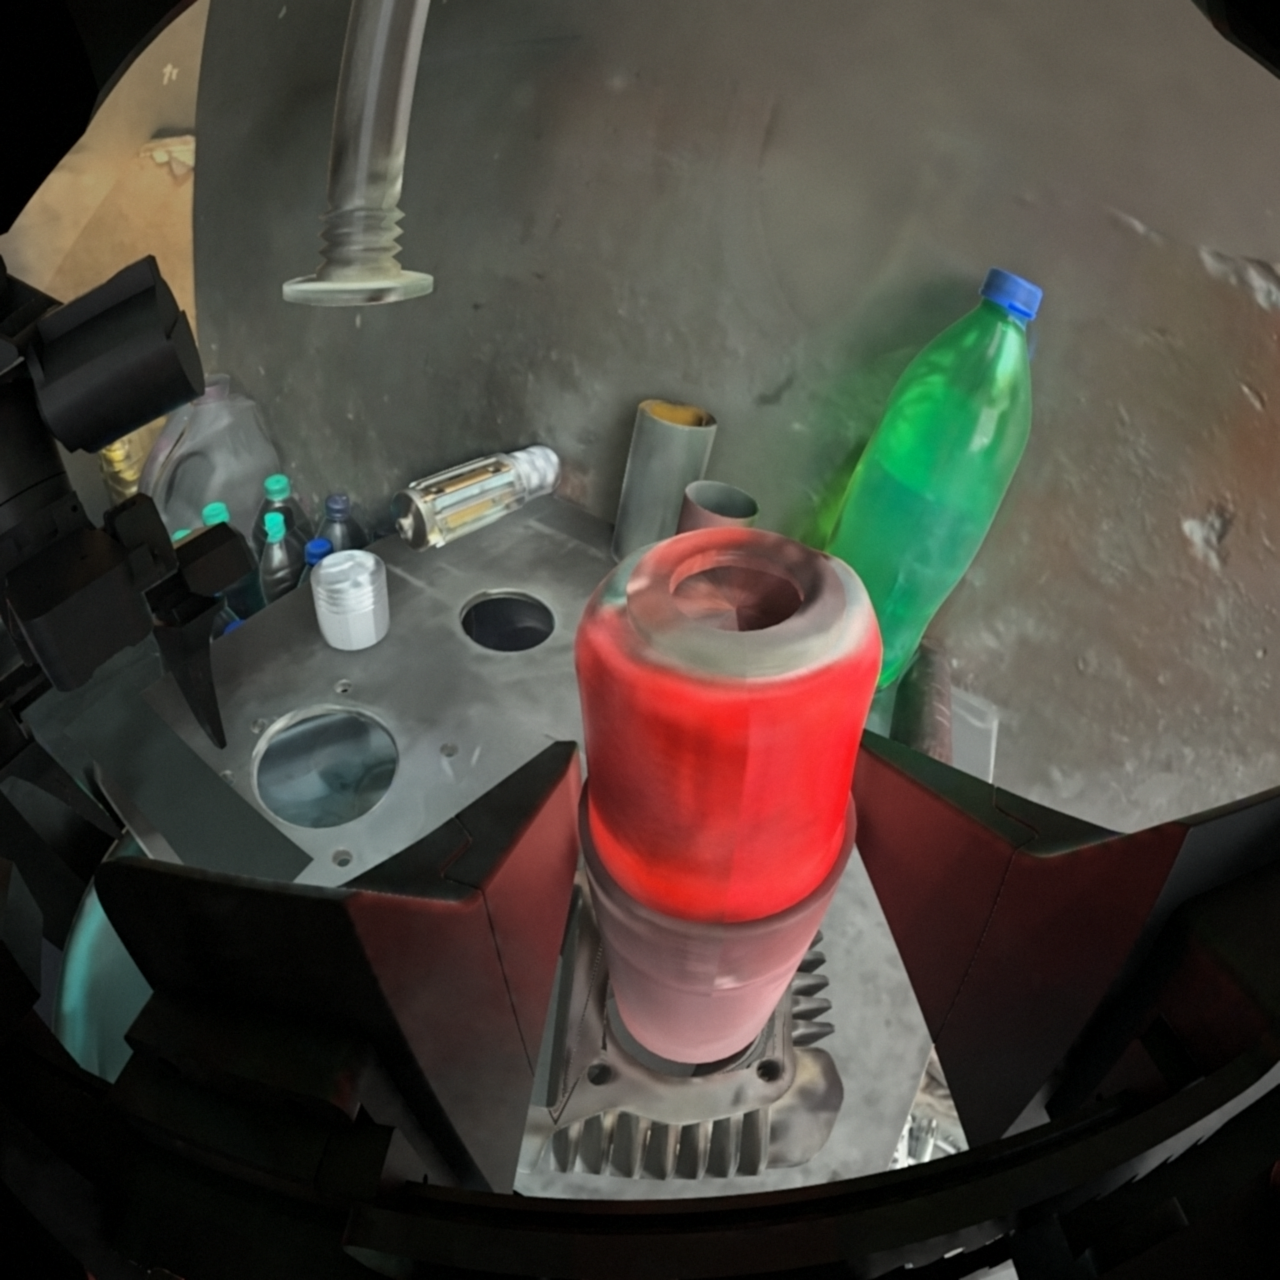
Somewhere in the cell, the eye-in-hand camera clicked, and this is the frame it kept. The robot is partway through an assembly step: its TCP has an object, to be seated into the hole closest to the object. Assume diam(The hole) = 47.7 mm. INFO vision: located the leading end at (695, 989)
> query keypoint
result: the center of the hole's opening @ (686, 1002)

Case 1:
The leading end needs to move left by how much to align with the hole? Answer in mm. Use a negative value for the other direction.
1
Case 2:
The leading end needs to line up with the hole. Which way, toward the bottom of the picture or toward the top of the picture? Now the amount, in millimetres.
down, 2 mm
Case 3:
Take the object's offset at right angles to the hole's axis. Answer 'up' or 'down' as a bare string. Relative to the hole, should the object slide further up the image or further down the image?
down
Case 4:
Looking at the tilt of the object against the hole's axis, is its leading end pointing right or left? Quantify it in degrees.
right, 12.8°
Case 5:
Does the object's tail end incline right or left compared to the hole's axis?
left
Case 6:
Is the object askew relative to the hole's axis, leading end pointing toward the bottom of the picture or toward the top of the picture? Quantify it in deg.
down, 2.0°
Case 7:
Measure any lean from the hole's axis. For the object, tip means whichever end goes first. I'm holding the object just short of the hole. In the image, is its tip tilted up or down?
Down
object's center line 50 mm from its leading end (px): (704, 921)
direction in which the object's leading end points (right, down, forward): [0.03, 0.77, 0.63]
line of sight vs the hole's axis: 21.2°
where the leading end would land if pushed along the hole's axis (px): (688, 996)
